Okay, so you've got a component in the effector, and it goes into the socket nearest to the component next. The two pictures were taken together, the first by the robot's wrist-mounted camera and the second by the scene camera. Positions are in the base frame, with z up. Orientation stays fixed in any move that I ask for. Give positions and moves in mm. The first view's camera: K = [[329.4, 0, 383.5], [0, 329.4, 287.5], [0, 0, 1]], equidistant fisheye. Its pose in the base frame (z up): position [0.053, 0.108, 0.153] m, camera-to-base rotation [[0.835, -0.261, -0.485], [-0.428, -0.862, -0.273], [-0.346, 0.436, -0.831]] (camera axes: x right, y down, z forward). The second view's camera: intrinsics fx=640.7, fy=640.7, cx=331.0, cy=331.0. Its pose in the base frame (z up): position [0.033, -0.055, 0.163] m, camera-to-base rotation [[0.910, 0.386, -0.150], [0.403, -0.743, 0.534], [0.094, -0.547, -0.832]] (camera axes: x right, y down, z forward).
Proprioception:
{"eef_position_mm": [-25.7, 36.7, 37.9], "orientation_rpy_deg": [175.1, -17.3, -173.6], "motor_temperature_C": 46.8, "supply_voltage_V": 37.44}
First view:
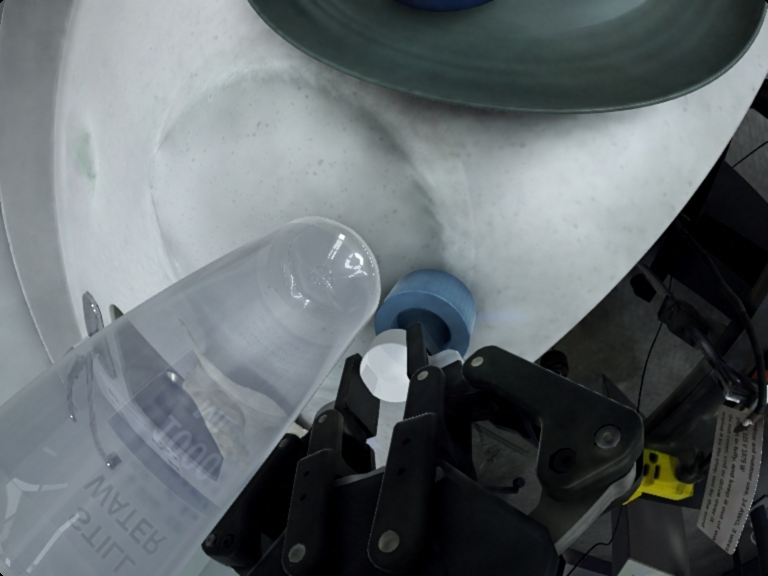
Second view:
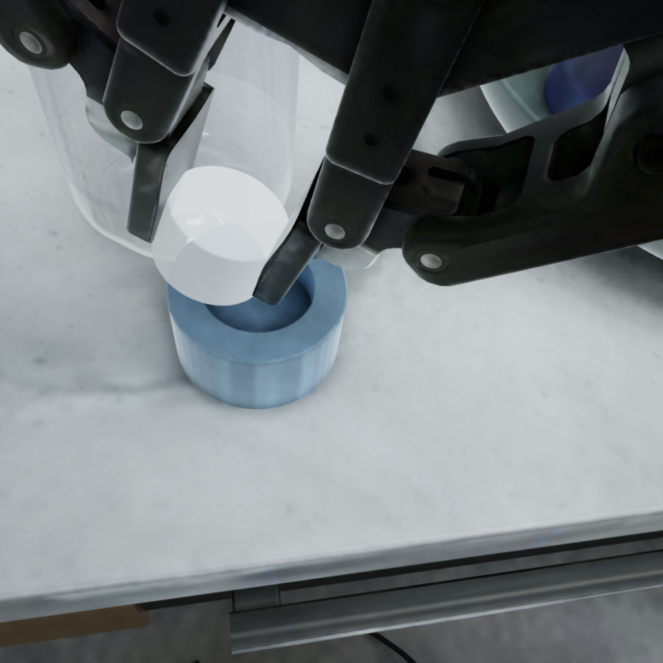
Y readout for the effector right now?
36.7

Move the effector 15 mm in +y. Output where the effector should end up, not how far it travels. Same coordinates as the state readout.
[-25.7, 51.7, 37.9]

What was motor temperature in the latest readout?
46.8 C
